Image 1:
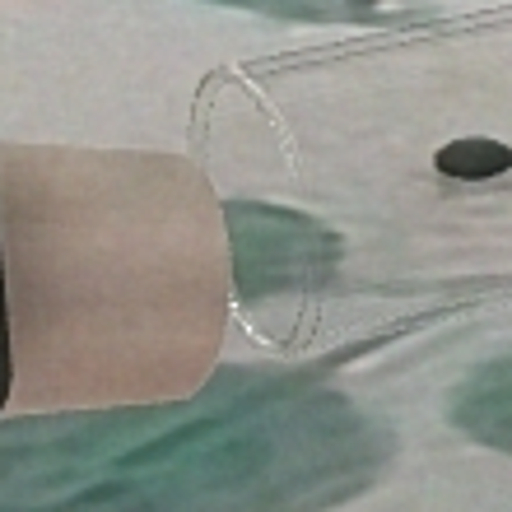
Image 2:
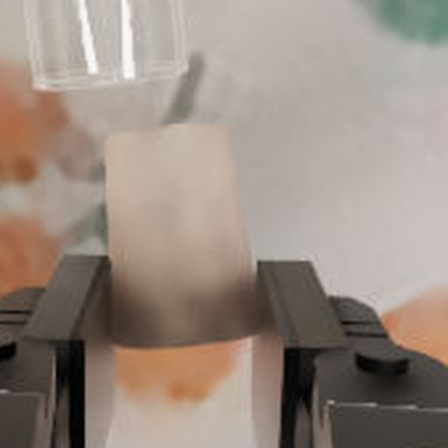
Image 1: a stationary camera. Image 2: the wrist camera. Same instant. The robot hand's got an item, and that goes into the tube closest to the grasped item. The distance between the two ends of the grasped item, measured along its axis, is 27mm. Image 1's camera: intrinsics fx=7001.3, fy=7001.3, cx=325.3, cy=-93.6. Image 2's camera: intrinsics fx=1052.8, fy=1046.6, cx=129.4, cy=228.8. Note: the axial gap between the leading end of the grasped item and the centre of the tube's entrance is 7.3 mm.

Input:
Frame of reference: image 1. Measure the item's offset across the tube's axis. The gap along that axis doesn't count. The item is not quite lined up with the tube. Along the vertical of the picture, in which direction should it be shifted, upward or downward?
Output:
Upward
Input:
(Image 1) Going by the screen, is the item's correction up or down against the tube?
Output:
The correction is up on the screen.
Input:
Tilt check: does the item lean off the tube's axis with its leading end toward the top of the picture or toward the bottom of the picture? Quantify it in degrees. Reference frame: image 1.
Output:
Down, 11 degrees
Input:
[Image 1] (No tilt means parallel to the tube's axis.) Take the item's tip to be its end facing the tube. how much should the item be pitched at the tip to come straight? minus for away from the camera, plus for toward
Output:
+5°
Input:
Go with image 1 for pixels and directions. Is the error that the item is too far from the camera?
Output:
No
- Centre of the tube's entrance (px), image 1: (246, 213)
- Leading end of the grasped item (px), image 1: (182, 275)
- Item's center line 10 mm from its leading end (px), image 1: (39, 277)
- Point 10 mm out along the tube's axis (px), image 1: (105, 244)
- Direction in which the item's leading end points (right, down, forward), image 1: [0.90, 0.01, 0.43]
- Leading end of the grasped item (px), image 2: (166, 130)
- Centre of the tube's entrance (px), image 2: (111, 79)
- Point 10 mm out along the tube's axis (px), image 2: (120, 157)
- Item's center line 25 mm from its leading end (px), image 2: (185, 323)
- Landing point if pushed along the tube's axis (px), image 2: (160, 73)
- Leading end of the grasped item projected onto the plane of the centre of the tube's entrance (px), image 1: (285, 252)
